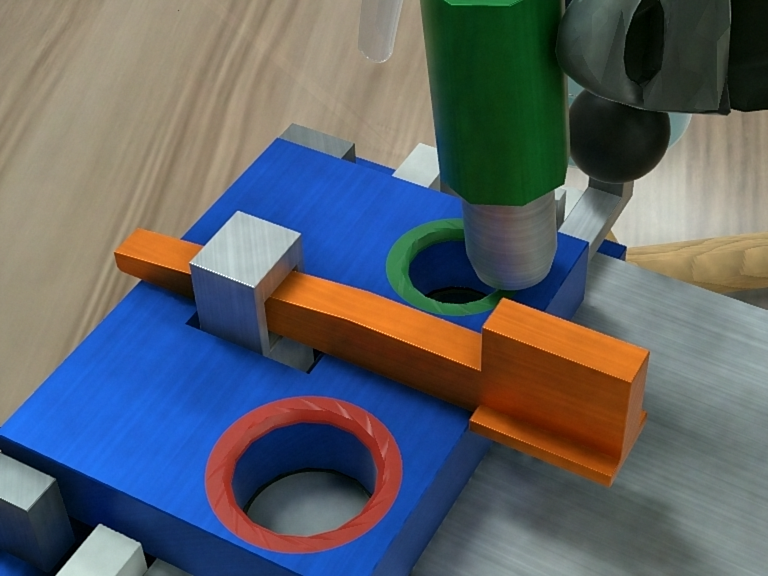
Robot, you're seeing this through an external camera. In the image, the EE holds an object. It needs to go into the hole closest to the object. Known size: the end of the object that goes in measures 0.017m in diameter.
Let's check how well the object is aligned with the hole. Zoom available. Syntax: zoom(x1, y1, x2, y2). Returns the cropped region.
zoom(300, 0, 710, 410)
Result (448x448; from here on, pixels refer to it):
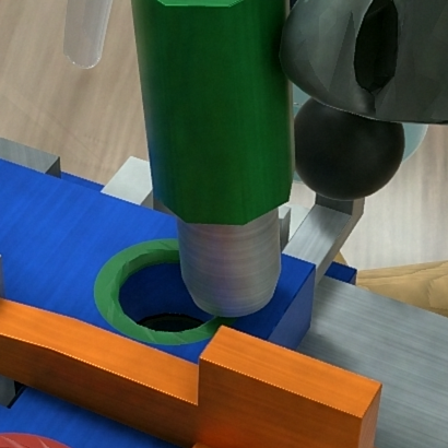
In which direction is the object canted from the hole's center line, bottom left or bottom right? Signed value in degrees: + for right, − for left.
5
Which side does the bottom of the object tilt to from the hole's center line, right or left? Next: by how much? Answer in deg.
right, 5°
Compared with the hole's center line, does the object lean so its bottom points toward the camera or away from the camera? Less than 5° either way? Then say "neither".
neither
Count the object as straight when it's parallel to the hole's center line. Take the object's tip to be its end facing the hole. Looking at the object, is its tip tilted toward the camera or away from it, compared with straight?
toward
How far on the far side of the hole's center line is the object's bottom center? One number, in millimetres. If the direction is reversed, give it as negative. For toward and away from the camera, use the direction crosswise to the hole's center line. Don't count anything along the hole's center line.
-2
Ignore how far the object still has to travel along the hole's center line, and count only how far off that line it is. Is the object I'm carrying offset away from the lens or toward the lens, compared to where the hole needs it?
It's offset toward the lens.
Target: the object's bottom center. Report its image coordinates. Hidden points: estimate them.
x=232, y=290
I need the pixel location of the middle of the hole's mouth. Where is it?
x=170, y=290
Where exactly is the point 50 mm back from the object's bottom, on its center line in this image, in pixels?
x=214, y=44
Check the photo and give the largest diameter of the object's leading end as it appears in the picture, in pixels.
87 px
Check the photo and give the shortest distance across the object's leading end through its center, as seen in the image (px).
58 px
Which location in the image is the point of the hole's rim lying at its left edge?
x=113, y=288
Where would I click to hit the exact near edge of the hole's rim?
x=168, y=330
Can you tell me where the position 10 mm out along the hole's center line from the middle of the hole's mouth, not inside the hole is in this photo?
x=170, y=247
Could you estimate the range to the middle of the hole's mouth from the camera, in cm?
27.0 cm
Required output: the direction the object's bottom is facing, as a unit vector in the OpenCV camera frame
[0.12, 0.73, 0.67]
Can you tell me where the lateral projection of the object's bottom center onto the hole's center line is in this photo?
x=170, y=281
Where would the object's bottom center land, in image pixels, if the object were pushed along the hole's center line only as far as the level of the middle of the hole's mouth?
x=232, y=298
